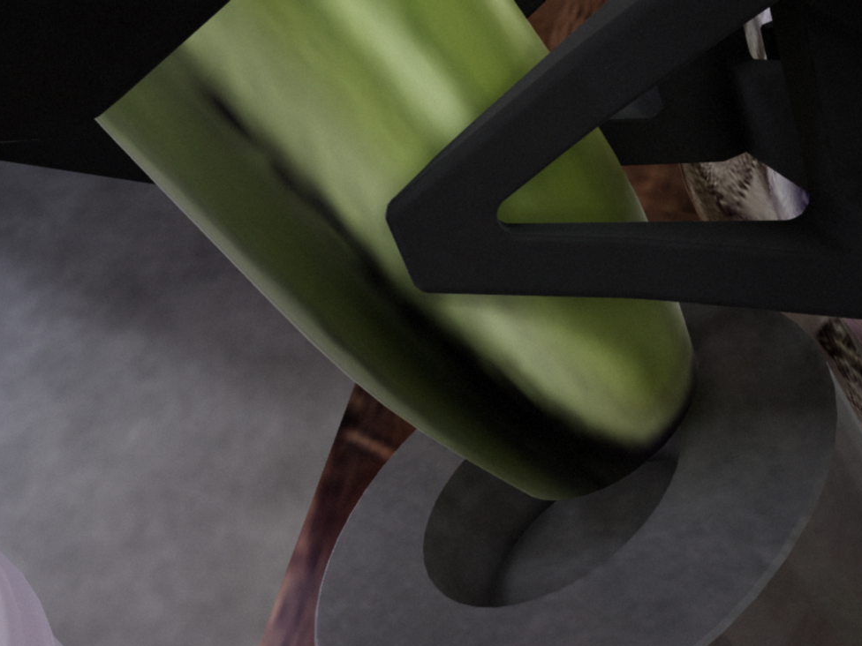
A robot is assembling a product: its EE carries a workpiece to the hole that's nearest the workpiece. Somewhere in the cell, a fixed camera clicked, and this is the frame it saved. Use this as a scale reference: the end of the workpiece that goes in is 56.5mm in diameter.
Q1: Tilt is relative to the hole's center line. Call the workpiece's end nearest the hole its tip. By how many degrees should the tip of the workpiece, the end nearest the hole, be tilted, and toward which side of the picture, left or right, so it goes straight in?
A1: 3° to the left

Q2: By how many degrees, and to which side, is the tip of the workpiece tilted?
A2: 3° to the right

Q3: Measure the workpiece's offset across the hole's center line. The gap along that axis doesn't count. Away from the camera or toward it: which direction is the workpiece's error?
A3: Away from the camera.

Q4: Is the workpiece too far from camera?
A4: Yes
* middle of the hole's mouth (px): [545, 484]
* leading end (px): [601, 415]
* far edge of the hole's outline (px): [505, 422]
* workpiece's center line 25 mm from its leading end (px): [530, 329]
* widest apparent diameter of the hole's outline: 297 px
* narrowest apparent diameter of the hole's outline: 171 px
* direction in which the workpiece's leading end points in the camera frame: [0.61, 0.69, 0.39]
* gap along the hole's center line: 2.7 mm
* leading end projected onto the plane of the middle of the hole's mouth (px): [608, 425]
